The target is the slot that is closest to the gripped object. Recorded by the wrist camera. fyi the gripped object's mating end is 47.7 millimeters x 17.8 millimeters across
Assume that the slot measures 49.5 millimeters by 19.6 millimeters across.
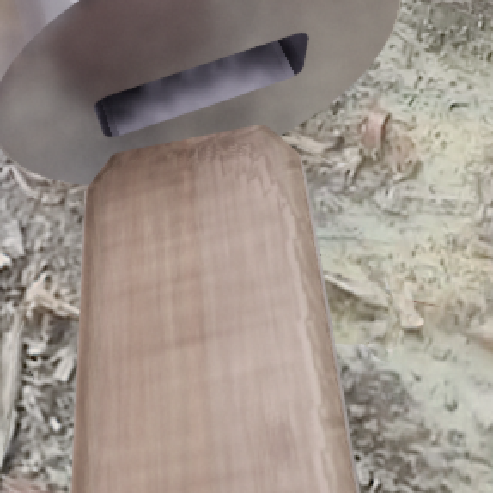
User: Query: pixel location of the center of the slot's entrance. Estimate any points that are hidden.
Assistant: [203, 87]
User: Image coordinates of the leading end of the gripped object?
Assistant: [193, 155]
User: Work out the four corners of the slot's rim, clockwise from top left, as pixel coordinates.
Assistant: [89, 101], [309, 29], [303, 74], [106, 139]
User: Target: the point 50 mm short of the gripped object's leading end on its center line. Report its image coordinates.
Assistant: [207, 391]
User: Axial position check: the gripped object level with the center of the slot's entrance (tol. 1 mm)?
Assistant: No
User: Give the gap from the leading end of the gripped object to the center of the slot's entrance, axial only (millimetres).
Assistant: 12 mm
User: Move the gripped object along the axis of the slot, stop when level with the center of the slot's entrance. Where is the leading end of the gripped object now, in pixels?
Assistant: [176, 111]
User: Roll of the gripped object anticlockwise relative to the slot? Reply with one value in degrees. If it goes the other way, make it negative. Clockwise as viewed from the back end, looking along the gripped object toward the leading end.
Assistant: 11
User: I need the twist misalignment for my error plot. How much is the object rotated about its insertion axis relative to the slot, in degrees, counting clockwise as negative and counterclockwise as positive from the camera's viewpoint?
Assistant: 11°
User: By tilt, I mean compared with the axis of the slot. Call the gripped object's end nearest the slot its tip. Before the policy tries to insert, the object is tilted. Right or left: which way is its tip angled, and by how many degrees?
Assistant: Right, 14 degrees
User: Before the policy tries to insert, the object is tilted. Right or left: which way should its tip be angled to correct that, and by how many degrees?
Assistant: Left, 14 degrees
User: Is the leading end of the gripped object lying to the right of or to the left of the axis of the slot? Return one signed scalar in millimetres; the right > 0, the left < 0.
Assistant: -8
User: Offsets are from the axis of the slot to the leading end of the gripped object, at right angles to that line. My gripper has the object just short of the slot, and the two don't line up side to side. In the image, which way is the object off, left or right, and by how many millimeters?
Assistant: Left, 8 mm
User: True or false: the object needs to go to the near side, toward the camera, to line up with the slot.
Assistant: True
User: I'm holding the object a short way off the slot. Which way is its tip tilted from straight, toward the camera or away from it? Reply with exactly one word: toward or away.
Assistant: away
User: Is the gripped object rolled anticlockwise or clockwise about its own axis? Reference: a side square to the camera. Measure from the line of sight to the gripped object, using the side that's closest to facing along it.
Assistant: Anticlockwise
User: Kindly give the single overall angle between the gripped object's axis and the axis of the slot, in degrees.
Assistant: 17°
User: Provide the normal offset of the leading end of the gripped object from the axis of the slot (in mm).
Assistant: 10 mm
